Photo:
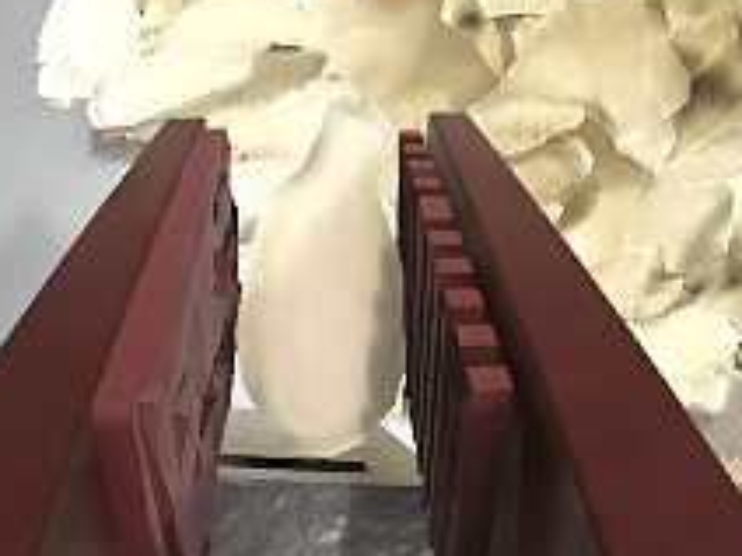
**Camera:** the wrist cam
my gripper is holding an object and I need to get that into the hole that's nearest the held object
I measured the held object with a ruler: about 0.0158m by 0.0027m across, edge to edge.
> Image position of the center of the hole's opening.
(275, 463)
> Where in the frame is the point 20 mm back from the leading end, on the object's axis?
(337, 239)
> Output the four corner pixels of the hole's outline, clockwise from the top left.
(179, 450), (364, 461), (376, 474), (177, 463)
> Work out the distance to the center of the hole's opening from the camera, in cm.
7.7 cm
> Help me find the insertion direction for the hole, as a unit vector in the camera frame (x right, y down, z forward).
[-0.08, 1.00, 0.00]
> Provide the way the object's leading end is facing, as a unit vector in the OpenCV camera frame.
[-0.10, 0.97, -0.23]
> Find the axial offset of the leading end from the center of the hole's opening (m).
0.0022 m
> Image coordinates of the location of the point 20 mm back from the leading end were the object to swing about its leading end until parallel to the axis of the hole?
(333, 229)
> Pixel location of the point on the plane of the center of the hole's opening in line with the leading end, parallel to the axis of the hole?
(312, 480)
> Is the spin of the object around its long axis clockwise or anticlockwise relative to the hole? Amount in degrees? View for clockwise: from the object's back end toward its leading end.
clockwise, 3°
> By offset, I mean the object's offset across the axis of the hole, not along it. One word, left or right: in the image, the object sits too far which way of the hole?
right
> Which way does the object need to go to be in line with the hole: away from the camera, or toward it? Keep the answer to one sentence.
It needs to go away from the camera.
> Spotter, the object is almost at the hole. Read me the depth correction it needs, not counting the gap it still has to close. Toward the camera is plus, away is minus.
-5.8 mm
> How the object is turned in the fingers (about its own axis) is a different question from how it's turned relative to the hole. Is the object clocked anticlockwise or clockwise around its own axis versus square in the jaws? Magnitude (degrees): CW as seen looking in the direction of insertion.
anticlockwise, 7°
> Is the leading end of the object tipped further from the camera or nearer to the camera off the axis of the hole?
nearer
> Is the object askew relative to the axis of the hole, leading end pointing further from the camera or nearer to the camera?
nearer
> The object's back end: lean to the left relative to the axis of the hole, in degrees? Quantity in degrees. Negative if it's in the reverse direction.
-2
